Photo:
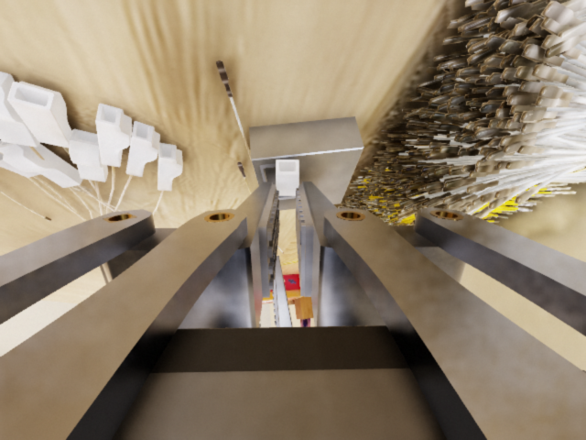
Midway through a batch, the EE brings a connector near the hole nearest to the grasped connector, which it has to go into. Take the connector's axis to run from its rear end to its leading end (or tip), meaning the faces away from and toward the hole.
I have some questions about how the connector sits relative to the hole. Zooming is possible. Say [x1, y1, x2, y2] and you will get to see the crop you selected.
[240, 70, 380, 210]
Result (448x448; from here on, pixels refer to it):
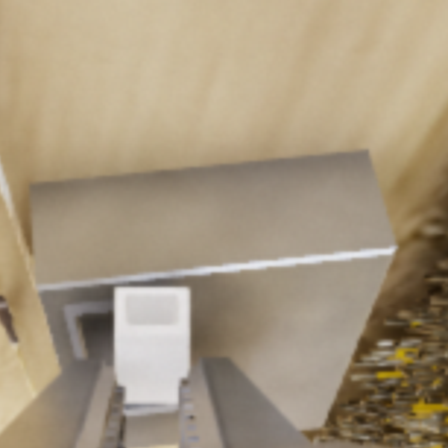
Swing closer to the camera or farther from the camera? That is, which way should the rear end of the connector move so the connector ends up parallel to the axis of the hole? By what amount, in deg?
closer, 8°
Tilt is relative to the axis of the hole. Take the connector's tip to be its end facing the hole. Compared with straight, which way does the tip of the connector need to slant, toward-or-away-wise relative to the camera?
Away from the camera
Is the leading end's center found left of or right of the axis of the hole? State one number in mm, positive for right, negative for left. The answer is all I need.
4.4
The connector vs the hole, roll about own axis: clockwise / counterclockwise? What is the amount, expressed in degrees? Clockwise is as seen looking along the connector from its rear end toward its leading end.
clockwise, 2°
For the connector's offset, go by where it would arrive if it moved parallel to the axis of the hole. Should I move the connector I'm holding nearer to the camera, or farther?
I should move it farther.
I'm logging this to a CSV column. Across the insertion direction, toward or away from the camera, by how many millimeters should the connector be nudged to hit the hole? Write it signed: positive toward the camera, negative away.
-13.4
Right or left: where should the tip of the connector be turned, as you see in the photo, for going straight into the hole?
left
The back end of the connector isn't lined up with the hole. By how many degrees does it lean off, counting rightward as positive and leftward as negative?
-6°
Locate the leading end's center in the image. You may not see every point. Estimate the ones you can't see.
[151, 330]
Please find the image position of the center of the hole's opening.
[128, 365]
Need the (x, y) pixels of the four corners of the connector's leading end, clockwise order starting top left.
[114, 285], [189, 285], [181, 365], [122, 365]
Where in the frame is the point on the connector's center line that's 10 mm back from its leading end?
[152, 393]
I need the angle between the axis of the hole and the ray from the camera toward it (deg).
59°
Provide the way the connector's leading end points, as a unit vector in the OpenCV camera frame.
[-0.01, -0.97, 0.24]
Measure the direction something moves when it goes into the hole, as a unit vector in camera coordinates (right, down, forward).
[-0.12, -0.92, 0.38]
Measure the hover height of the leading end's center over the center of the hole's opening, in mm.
2.6 mm
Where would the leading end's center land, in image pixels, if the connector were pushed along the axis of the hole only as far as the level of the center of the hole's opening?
[149, 315]
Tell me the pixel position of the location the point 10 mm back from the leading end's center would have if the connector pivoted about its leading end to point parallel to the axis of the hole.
[159, 388]
